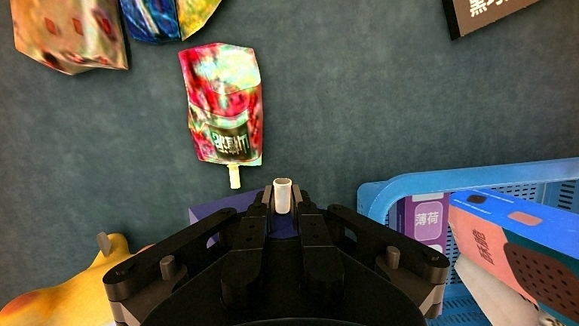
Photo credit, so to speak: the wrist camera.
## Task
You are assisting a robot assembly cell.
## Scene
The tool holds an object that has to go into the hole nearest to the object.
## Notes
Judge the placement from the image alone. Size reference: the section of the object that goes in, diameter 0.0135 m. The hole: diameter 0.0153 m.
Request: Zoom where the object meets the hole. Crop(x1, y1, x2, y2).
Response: crop(240, 140, 340, 240)
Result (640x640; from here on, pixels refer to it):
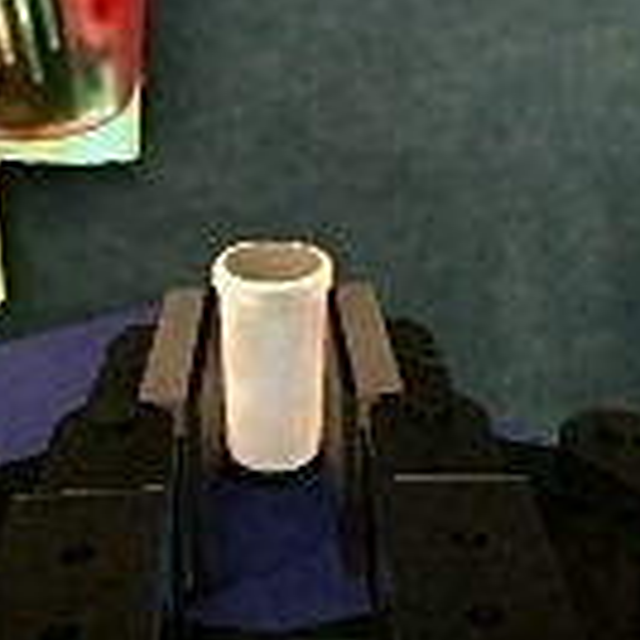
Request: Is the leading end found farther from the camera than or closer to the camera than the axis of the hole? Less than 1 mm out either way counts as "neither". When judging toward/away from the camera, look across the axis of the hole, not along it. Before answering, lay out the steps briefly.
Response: Leading end at (273, 446), hole at (270, 461)
Gap along the axis ≈ 4.7 mm
Pushed straight in, it lands at (274, 479)
Its miss has a component of 17.7 px closer to the camera
Scale that way ≈ 3.31 px/mm
Offset = 17.7 / 3.31 = 5.3 mm
So: closer
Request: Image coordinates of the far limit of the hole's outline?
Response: (270, 438)
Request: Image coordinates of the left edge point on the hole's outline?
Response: (216, 463)
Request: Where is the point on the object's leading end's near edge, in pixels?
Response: (274, 474)
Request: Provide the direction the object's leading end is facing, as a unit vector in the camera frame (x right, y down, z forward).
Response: [-0.01, 0.95, 0.32]
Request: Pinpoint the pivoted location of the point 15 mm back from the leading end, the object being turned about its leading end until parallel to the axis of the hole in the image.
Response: (271, 342)
